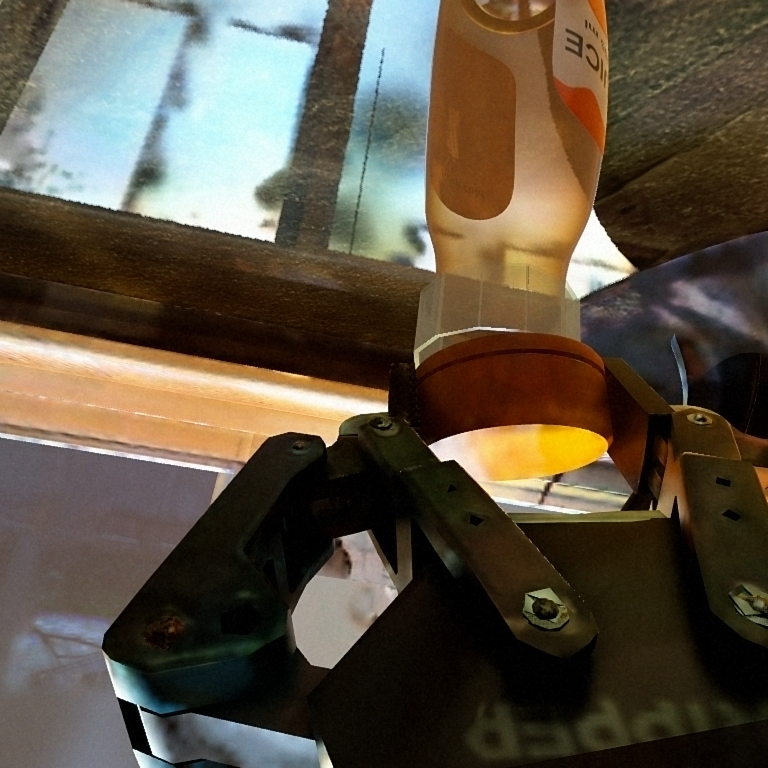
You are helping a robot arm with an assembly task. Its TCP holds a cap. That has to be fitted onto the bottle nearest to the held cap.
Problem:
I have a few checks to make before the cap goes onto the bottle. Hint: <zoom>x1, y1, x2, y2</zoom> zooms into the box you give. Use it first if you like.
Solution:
<zoom>290, 160, 690, 560</zoom>
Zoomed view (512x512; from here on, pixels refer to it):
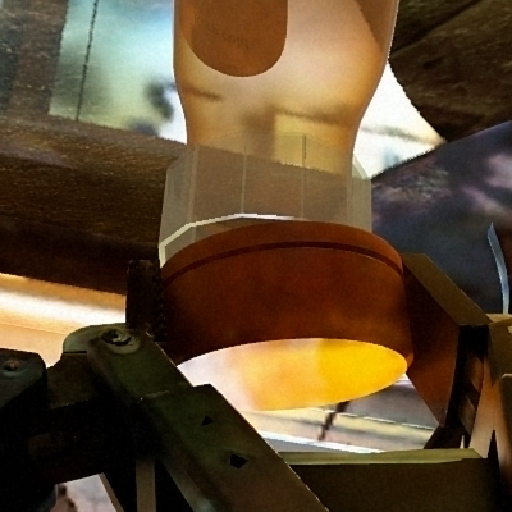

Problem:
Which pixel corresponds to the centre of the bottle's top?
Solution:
[260, 264]

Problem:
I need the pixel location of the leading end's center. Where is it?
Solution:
[273, 279]

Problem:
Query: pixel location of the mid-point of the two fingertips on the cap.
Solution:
[268, 288]

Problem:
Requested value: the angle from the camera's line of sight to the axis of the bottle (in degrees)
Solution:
64.8 degrees

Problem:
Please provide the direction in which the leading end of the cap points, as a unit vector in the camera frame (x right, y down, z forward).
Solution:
[0.00, -0.90, 0.43]

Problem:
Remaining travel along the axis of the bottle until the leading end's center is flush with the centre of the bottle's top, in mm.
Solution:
4 mm

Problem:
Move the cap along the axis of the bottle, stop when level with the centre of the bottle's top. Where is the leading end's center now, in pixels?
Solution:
[274, 263]

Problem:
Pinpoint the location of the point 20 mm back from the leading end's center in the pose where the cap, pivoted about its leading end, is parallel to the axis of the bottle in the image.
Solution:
[269, 364]

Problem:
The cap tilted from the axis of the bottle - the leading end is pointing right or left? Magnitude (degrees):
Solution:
Left, 7.4 degrees

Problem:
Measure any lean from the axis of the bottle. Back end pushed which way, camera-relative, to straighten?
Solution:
Away from the camera.

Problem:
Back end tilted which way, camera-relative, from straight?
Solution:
Toward the camera.

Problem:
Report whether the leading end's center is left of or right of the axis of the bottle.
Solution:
Right

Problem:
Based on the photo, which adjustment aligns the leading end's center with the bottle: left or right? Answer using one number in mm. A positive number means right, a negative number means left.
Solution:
-3
